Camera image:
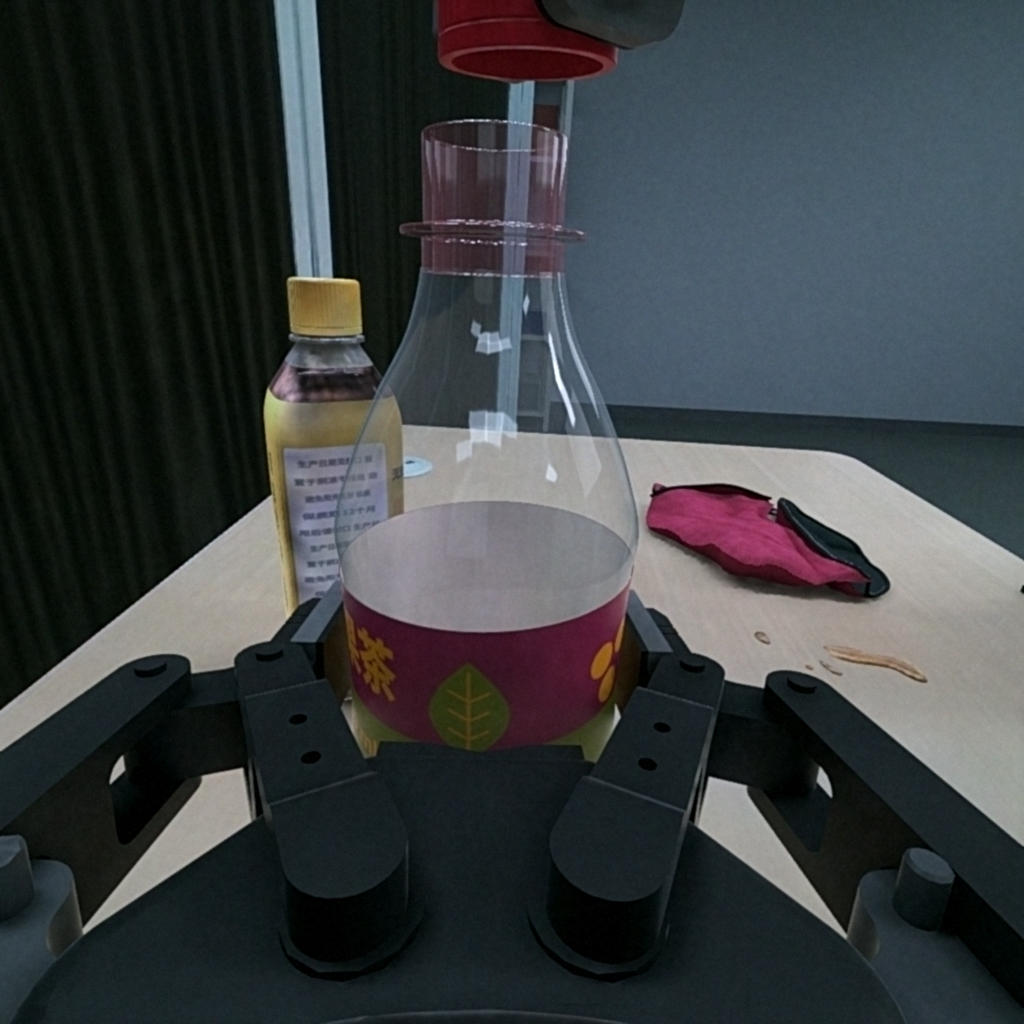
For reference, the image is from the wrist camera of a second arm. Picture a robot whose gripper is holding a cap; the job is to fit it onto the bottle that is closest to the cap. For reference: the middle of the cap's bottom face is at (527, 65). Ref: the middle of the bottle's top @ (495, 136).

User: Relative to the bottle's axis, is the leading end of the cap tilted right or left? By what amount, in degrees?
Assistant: 1° right

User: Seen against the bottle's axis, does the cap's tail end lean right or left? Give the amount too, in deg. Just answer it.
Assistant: 1° left

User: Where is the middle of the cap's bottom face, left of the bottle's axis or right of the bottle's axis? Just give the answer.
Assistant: right

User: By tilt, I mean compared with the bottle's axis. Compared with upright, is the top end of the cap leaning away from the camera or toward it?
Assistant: toward

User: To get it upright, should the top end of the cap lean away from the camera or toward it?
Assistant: away
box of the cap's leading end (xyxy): [438, 45, 616, 81]
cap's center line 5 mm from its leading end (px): (528, 27)
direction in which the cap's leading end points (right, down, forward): [-0.03, 0.88, 0.48]
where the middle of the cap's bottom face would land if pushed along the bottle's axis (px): (523, 141)
